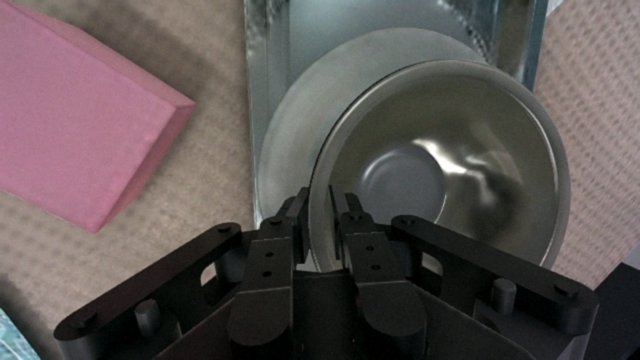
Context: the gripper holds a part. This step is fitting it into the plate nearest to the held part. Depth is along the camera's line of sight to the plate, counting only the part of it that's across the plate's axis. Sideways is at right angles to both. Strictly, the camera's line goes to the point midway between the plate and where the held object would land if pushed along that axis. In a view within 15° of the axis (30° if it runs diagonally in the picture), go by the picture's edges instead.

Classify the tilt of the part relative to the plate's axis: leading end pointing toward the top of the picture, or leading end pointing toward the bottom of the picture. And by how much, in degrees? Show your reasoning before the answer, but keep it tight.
Leading end at (399, 193)
50 mm back along its center line: (447, 209)
If it were straight, that would be at (446, 225)
The difference has a component of 14.2 px toward the top of the picture
At about 2.11 px/mm, that's 14.2 / 2.11 = 6.7 mm
Its rear end leans asin(6.7 / 50) = 8° that way, so its leading end points toward the bottom of the picture
So: 8 degrees down
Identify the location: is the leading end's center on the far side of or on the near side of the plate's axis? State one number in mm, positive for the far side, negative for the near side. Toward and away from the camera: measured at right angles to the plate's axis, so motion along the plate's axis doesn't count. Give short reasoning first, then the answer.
Leading end at (399, 193), plate at (399, 179)
Gap along the axis ≈ 10.5 mm
Pushed straight in, it lands at (392, 189)
Its miss has a component of 0.7 px to the near side
Scale that way ≈ 1.33 px/mm
Offset = 0.7 / 1.33 = 0.5 mm
So: -0.5
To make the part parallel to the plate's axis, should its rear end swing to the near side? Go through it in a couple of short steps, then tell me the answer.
If it were straight, the part would be seen about 32° from end-on
It's seen about 28° from end-on
Its rear end leans 32 - 28 = 4° to the near side, so its leading end points to the far side
So: No
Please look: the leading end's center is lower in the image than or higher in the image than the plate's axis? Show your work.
Leading end at (399, 193), plate at (399, 179)
Gap along the axis ≈ 10.5 mm
Pushed straight in, it lands at (392, 189)
Its miss has a component of 11.4 px toward the bottom of the picture
Scale that way ≈ 1.52 px/mm
Offset = 11.4 / 1.52 = 7.5 mm
So: Lower
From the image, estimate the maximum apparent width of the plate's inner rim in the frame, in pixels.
269
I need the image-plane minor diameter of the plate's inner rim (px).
237
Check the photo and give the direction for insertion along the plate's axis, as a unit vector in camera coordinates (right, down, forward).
[-0.20, -0.26, 0.94]
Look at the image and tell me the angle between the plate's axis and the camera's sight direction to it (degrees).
30
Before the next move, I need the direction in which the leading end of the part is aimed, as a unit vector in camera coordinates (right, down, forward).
[-0.20, -0.10, 0.97]
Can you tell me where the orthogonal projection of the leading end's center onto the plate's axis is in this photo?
(407, 184)
